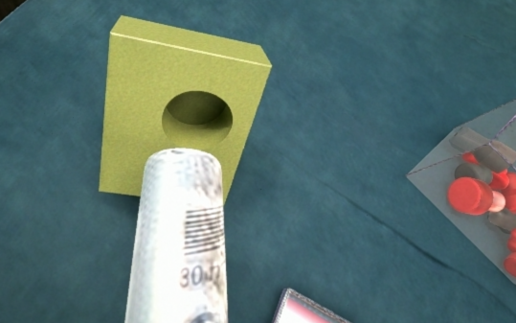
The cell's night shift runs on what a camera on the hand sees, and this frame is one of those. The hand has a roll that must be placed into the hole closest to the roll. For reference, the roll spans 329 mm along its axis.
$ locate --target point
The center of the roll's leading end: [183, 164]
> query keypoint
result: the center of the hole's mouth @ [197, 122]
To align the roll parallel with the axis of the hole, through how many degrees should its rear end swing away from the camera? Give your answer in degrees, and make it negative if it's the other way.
-25.0

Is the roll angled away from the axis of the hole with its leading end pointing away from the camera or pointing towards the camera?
towards

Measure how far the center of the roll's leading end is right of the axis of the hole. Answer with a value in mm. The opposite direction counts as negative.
-7.4

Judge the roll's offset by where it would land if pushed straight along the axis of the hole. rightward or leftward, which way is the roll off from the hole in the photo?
leftward

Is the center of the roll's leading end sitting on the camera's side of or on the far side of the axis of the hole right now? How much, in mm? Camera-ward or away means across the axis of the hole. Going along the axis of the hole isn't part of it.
5.7 mm to the far side

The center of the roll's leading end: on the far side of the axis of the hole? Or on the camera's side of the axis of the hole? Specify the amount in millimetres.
5.7 mm to the far side

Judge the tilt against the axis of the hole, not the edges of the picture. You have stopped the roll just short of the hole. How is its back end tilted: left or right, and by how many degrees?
Left, 2.6°

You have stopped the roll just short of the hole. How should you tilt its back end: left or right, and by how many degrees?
Right, 2.6°

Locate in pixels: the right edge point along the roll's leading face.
[220, 165]

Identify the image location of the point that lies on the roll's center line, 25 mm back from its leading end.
[181, 217]

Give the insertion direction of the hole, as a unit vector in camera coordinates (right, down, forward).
[-0.07, -0.54, 0.84]

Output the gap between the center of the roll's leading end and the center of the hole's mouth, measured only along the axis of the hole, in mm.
29.1

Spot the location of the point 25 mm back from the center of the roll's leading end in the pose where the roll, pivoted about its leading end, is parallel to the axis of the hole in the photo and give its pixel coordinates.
[183, 203]

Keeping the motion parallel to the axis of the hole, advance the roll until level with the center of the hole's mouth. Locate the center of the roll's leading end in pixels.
[183, 131]
